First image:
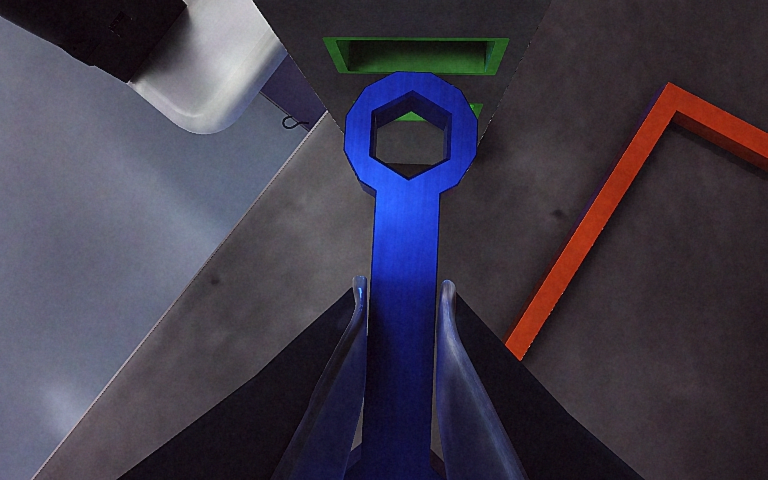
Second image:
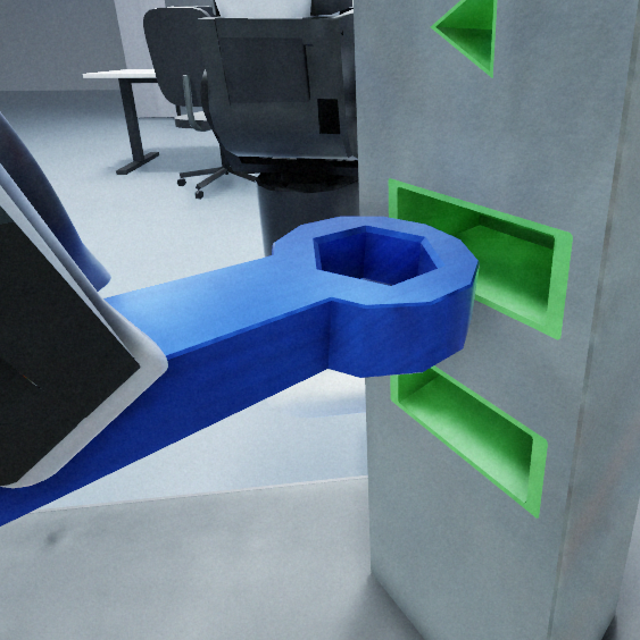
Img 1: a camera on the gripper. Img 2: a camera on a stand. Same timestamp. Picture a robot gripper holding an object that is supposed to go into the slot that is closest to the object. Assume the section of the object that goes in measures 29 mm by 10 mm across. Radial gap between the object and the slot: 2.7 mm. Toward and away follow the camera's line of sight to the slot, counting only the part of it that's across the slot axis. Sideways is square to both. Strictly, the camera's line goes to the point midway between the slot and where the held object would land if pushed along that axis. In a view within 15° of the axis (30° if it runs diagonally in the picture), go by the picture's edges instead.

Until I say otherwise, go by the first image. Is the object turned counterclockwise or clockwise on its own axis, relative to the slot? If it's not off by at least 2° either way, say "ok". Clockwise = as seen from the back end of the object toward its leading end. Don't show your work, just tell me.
Clockwise
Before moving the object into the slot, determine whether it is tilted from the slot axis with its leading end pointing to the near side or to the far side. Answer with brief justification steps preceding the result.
Leading end at (412, 82)
50 mm back along its center line: (402, 298)
If it were straight, that would be at (400, 297)
The difference has a component of 1.8 px to the near side
At about 0.52 px/mm, that's 1.8 / 0.52 = 3.5 mm
Its back end leans asin(3.5 / 50) = 4° that way, so its leading end points to the far side
Answer: Far side
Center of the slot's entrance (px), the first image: (414, 57)
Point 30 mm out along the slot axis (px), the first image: (407, 185)
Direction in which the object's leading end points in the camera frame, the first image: [0.05, -0.99, 0.09]
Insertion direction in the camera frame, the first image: [0.06, -1.00, 0.02]
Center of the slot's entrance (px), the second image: (462, 248)
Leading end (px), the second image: (440, 258)
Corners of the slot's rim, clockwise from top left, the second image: (397, 186), (555, 236), (545, 327), (397, 256)
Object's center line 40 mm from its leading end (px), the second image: (195, 346)
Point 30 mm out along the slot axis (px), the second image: (316, 311)
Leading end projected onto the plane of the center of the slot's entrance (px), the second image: (462, 249)
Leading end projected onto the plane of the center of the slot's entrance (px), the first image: (414, 58)
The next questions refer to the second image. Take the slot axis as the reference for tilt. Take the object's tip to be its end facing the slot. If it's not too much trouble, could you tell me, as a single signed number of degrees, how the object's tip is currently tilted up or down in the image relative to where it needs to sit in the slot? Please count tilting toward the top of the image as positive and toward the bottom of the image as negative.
-3°
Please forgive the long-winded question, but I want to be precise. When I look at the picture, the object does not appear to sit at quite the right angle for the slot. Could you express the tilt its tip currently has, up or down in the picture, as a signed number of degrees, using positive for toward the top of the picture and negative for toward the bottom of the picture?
-3°
